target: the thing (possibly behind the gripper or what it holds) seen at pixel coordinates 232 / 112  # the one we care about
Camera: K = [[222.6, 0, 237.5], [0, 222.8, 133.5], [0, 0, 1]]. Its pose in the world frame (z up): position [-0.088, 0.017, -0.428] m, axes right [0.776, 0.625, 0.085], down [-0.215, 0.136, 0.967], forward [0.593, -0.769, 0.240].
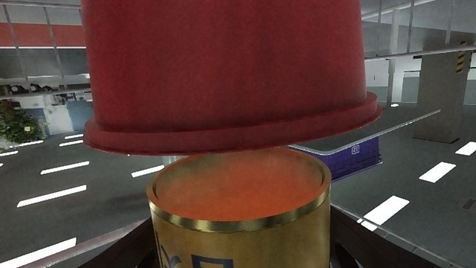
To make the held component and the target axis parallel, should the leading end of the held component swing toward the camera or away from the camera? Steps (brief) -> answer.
Leading end at (238, 169)
30 mm back along its center line: (243, 230)
If it were straight, that would be at (243, 229)
The difference has a component of 1.2 px toward the camera
At about 1.43 px/mm, that's 1.2 / 1.43 = 0.8 mm
Its rear end leans asin(0.8 / 30) = 2° that way, so its leading end points away from the camera
So: toward
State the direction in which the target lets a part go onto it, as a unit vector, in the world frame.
[0.00, 0.00, -1.00]
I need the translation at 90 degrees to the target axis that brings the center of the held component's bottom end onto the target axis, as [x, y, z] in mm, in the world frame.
[4.0, -5.6, 0.0]
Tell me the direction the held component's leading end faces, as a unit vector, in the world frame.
[0.02, -0.02, -1.00]
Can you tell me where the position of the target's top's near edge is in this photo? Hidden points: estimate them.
(236, 152)
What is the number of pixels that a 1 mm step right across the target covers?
2.3
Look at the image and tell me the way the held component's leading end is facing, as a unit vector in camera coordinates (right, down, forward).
[-0.08, -0.97, -0.21]
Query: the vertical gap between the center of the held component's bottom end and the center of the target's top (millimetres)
24.1 mm
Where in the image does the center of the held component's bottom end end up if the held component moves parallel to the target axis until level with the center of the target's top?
(233, 114)
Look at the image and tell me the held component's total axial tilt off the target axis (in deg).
2 deg
